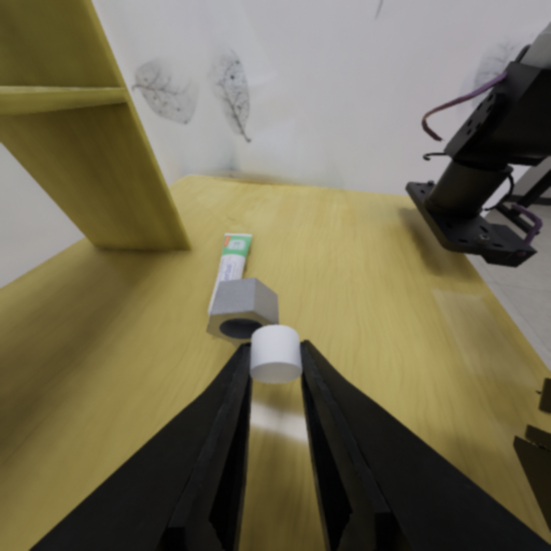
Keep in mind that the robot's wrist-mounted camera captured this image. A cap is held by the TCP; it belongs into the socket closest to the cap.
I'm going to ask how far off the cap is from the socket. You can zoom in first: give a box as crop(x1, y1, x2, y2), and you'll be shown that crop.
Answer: crop(180, 220, 400, 440)
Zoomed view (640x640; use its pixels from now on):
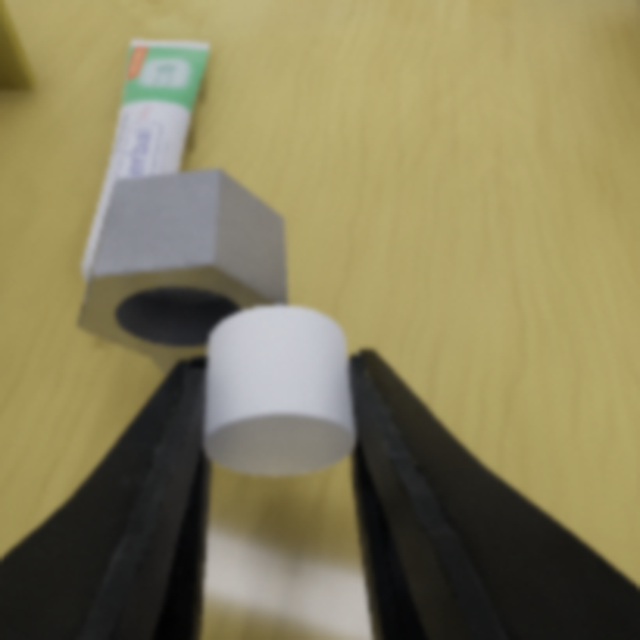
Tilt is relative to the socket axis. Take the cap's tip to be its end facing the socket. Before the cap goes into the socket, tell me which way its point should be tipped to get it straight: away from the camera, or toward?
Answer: Toward
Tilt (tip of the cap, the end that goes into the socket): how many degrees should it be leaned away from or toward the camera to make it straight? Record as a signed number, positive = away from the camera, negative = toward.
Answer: -7°
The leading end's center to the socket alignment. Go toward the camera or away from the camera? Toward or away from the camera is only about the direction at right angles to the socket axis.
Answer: away
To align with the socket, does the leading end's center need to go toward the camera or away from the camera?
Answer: away
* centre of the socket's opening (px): (180, 319)
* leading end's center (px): (277, 344)
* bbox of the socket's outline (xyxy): [115, 286, 244, 346]
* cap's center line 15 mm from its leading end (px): (279, 427)
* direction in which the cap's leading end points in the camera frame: [-0.02, -0.65, 0.76]
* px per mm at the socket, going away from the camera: 2.2
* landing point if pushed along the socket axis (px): (275, 296)
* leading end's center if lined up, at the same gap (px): (176, 365)
